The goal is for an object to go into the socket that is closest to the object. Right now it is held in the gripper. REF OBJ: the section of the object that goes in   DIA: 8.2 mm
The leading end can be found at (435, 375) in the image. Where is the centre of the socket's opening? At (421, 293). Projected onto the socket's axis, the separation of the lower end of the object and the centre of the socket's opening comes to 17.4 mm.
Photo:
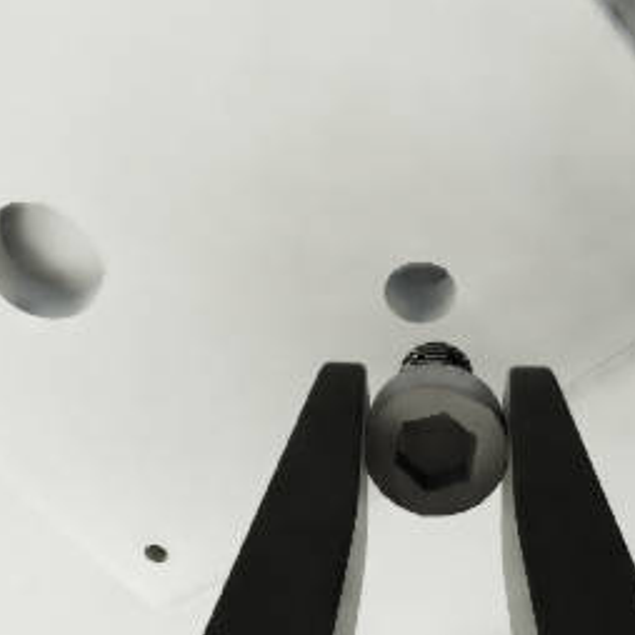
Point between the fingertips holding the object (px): (435, 381)
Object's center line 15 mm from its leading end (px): (436, 412)
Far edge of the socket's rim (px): (420, 323)
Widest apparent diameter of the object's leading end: 75 px
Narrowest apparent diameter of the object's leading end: 70 px
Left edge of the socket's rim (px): (385, 291)
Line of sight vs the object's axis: 14°
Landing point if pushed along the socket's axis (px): (437, 295)
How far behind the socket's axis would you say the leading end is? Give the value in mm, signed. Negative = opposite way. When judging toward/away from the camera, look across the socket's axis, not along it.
0
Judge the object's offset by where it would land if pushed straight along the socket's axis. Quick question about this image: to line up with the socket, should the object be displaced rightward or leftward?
It should be displaced leftward.
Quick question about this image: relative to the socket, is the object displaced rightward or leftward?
It's displaced rightward.
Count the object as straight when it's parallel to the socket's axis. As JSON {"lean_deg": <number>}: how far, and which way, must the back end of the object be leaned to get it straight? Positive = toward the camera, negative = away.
{"lean_deg": -21}
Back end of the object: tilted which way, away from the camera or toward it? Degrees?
Toward the camera, 21°
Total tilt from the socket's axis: 21°
